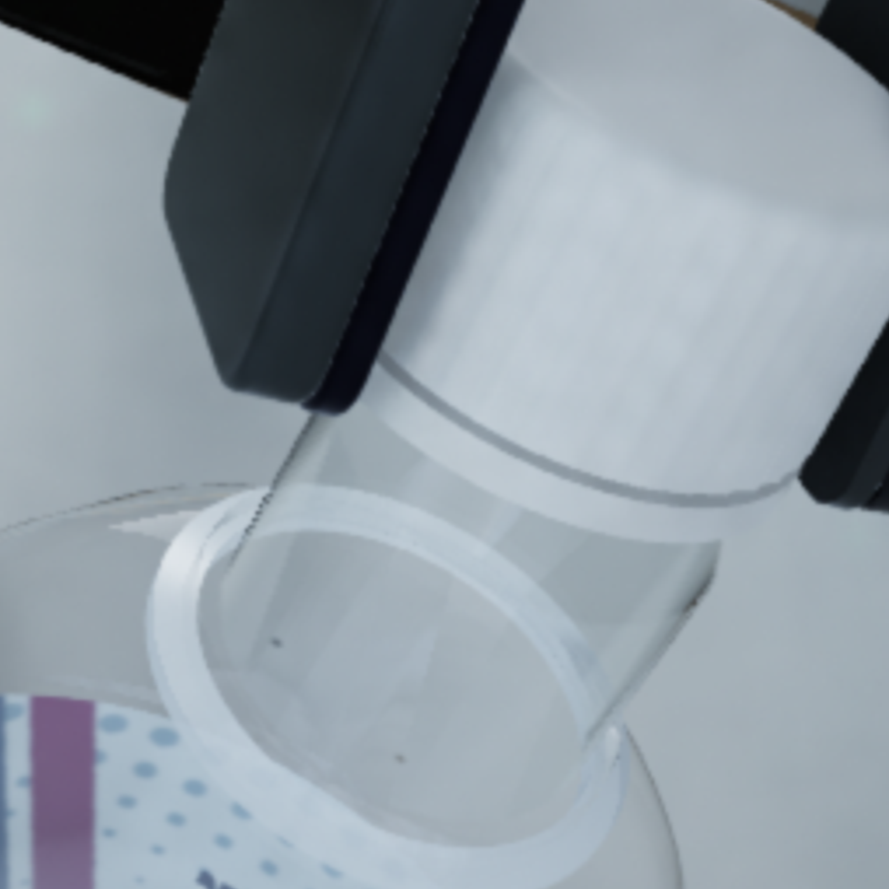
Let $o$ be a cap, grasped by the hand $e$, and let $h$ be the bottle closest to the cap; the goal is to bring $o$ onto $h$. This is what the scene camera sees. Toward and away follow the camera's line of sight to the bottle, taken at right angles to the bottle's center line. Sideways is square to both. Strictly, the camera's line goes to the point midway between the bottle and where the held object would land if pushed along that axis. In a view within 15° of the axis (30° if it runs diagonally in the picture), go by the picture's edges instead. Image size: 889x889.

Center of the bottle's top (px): [530, 460]
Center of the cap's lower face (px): [546, 363]
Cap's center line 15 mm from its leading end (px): [673, 118]
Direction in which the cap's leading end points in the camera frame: [-0.39, 0.78, 0.49]
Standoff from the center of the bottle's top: 5 mm
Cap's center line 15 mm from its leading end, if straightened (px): [686, 138]
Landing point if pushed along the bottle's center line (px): [506, 427]
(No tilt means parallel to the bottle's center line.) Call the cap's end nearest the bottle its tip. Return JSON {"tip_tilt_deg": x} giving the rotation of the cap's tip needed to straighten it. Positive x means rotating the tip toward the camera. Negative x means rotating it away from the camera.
{"tip_tilt_deg": -5}
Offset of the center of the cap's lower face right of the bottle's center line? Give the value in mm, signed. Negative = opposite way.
-2
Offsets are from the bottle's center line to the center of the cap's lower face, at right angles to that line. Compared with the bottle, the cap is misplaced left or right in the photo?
Left
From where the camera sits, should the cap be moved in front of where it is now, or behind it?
in front
